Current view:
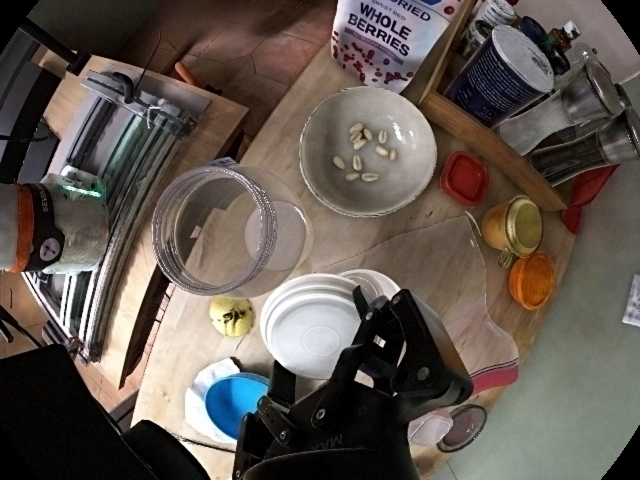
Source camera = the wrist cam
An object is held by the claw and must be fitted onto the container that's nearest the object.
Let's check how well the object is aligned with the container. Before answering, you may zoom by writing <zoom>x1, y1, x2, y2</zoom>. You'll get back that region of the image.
<zoom>140, 110, 440, 410</zoom>
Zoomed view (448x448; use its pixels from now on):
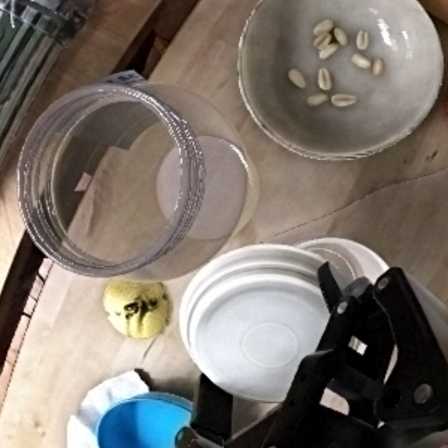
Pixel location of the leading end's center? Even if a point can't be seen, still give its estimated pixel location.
(272, 332)
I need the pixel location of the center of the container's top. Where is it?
(329, 312)
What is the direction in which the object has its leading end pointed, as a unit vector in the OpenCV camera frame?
[0.04, -0.21, 0.98]
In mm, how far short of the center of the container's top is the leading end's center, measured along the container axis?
Unclear from this far: about 20 to 45 mm. A closer look would settle it.
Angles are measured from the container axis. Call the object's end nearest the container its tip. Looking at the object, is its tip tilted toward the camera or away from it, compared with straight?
toward
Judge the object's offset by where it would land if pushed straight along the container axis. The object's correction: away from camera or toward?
Away from the camera.
